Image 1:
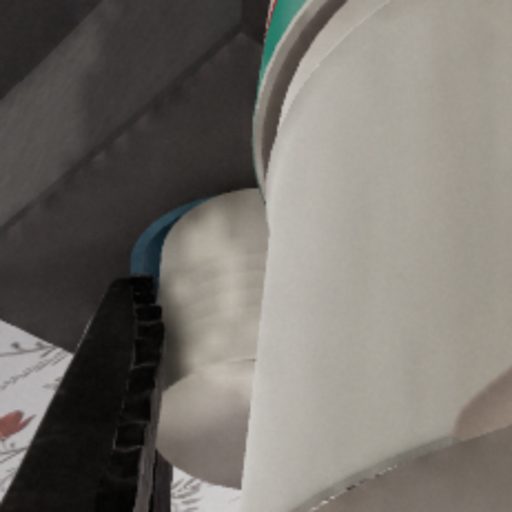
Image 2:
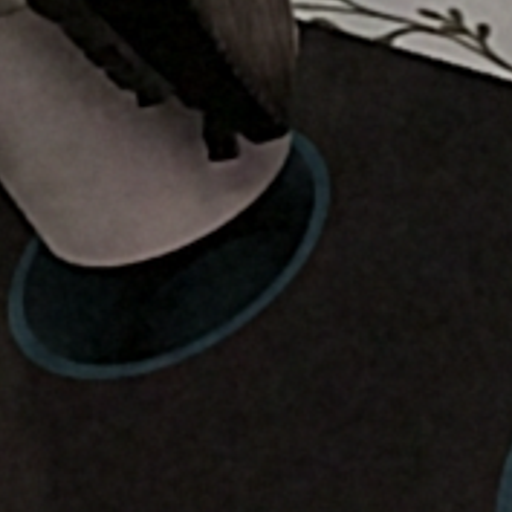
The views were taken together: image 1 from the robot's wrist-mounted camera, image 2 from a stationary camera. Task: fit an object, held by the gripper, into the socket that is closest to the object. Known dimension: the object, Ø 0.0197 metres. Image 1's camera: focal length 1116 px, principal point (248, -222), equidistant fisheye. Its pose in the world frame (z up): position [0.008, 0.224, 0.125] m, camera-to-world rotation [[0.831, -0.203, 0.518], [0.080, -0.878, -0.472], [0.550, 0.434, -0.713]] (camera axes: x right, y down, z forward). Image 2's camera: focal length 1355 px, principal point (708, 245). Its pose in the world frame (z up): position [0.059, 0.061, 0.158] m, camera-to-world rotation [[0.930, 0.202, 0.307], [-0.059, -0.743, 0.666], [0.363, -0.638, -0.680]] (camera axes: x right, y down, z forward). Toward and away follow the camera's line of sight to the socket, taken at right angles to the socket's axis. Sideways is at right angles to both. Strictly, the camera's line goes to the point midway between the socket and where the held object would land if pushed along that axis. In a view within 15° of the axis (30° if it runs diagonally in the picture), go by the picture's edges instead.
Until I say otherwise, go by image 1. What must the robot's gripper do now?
Tilt the object's rear end 8 degrees farther from the camera, pivoting on its leading end. Move the object 0.004 m farther from the camera. Then guide it straight in.
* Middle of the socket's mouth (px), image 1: (260, 273)
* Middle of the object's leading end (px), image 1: (265, 262)
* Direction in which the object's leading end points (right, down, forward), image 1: [0.00, -0.35, 0.94]
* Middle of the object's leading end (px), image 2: (169, 179)
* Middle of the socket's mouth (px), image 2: (169, 238)
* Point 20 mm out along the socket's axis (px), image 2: (11, 41)
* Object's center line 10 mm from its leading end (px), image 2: (103, 74)
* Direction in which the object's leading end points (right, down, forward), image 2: [0.23, 0.73, 0.64]
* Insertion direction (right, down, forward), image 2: [0.22, 0.64, 0.73]
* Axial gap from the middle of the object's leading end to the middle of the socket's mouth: 0.002 m
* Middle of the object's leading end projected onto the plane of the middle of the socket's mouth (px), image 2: (182, 196)
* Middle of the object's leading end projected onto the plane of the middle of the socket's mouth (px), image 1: (265, 246)
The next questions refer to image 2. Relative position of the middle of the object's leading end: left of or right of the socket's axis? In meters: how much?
Right, 0.003 m
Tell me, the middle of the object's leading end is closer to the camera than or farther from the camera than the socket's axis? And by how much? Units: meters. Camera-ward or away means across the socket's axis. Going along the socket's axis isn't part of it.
Farther, 0.004 m
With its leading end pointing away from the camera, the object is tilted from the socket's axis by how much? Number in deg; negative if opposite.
-6
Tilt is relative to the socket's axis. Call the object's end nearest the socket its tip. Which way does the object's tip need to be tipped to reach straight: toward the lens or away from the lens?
Away from the lens, by 6°.
